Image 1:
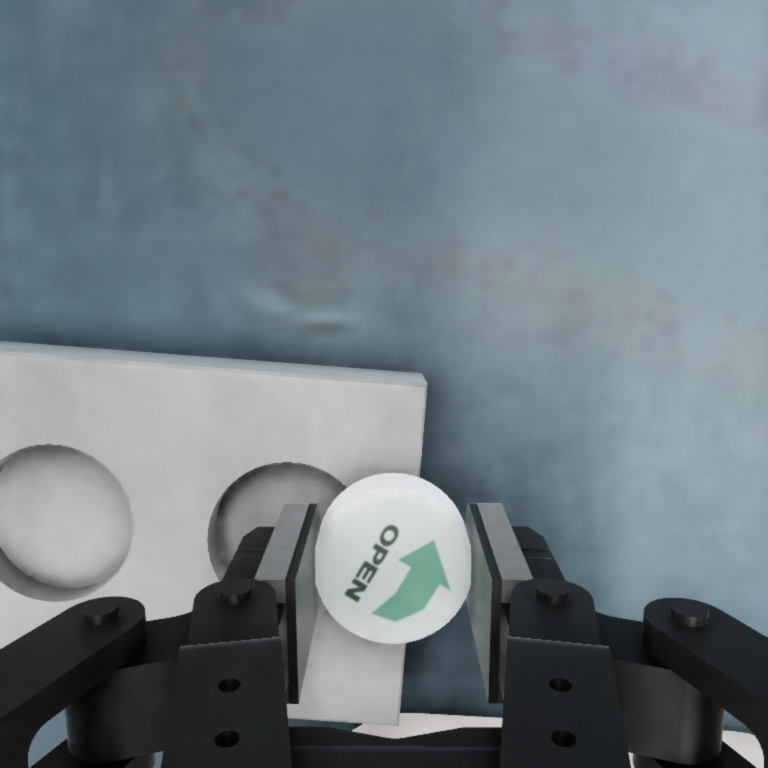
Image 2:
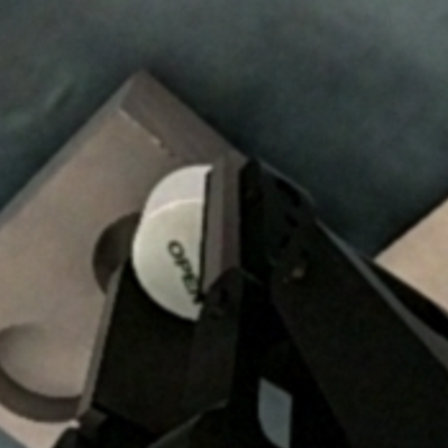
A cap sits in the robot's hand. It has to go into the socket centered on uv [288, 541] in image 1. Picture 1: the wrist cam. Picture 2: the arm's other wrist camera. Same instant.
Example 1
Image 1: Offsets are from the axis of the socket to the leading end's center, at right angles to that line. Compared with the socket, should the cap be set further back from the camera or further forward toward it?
Further back

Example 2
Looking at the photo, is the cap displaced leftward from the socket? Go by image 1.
No

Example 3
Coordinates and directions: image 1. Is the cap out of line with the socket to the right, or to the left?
right
